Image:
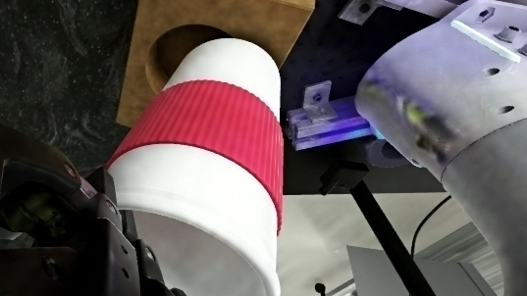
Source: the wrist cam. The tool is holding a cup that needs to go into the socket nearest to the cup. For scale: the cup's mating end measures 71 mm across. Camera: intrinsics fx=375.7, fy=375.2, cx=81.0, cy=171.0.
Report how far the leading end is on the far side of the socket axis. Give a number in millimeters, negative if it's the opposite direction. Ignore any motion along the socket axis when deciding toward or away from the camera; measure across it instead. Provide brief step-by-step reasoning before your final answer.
Leading end at (225, 84), socket at (194, 73)
Gap along the axis ≈ 7.7 mm
Pushed straight in, it lands at (227, 77)
Its miss has a component of 4.5 px closer to the camera
Scale that way ≈ 1.24 px/mm
Offset = 4.5 / 1.24 = 3.6 mm
Final answer: -3.6

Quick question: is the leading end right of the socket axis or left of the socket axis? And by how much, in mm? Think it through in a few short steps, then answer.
Leading end at (225, 84), socket at (194, 73)
Gap along the axis ≈ 7.7 mm
Pushed straight in, it lands at (227, 77)
Its miss has a component of 32.4 px right
Scale that way ≈ 1.45 px/mm
Offset = 32.4 / 1.45 = 22.3 mm
Final answer: 22.3 mm right
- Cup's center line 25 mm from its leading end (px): (218, 103)
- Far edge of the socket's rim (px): (181, 111)
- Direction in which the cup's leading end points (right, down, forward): [0.42, -0.66, 0.63]
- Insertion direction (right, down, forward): [0.41, -0.70, 0.59]
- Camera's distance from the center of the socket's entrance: 29.2 cm
